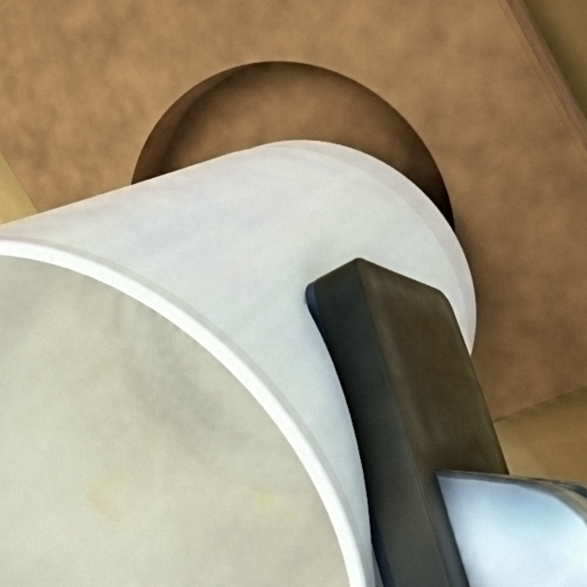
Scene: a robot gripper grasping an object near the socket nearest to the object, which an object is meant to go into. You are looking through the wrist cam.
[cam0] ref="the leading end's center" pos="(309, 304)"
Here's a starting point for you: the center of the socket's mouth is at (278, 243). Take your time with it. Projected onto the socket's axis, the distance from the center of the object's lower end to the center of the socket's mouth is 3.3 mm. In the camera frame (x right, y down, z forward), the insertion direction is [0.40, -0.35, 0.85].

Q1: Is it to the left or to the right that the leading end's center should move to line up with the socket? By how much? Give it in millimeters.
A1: 8.0 mm left

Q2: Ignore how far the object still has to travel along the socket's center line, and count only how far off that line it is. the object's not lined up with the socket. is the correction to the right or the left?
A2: to the left

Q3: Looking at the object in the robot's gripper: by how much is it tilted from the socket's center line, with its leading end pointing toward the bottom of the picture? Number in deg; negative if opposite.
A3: -1

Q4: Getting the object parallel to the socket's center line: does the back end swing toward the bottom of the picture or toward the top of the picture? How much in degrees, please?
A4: 1 degree up

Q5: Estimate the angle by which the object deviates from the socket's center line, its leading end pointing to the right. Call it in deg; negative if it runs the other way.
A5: 1

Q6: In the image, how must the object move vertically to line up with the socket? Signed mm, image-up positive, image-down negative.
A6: +10.4 mm

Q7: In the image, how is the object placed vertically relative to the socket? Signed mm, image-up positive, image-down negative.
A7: -10.4 mm
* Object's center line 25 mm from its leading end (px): (259, 352)
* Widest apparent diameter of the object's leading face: 328 px
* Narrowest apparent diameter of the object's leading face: 290 px
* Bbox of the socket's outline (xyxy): [128, 61, 455, 400]
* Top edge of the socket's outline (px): (282, 61)
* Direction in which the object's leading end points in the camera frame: [0.42, -0.36, 0.83]
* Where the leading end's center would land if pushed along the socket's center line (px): (315, 298)
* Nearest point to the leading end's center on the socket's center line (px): (272, 247)
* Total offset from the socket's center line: 13.1 mm
